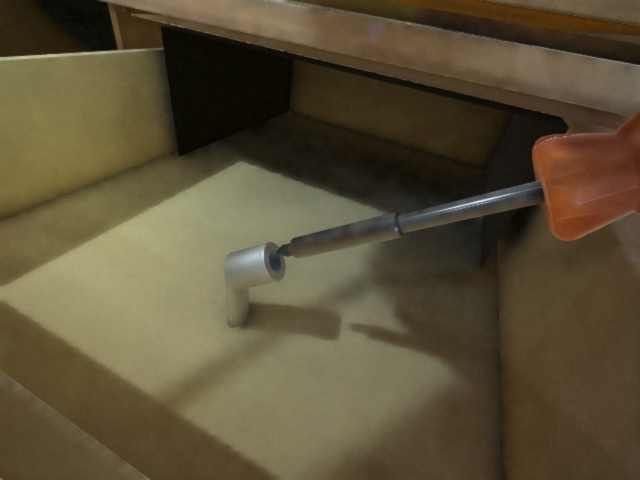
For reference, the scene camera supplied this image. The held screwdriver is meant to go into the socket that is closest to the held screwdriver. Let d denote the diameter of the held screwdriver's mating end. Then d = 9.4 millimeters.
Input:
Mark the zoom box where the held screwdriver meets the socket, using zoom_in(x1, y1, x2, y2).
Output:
zoom_in(240, 200, 340, 300)
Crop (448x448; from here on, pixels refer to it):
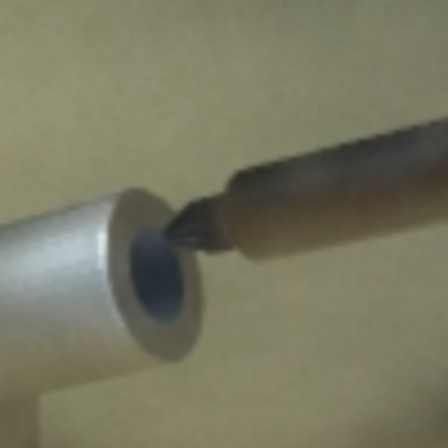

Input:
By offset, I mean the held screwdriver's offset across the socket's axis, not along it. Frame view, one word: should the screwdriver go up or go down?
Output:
down

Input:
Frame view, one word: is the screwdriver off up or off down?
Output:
up

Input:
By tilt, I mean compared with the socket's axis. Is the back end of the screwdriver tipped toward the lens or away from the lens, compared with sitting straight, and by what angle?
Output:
Toward the lens, 10°

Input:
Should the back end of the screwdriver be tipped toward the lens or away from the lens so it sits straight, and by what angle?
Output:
Away from the lens, 10°
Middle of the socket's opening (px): (157, 274)
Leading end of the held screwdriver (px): (164, 236)
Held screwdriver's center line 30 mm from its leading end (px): (411, 179)
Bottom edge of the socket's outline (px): (169, 322)
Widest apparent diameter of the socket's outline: 98 px
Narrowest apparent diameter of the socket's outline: 51 px
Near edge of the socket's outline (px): (131, 281)
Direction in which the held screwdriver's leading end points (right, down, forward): [-0.83, 0.20, 0.52]
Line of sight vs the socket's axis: 59°
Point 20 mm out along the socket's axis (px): (328, 231)
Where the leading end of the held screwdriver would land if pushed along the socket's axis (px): (146, 241)
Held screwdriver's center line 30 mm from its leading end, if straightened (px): (431, 165)
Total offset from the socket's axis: 3.7 mm
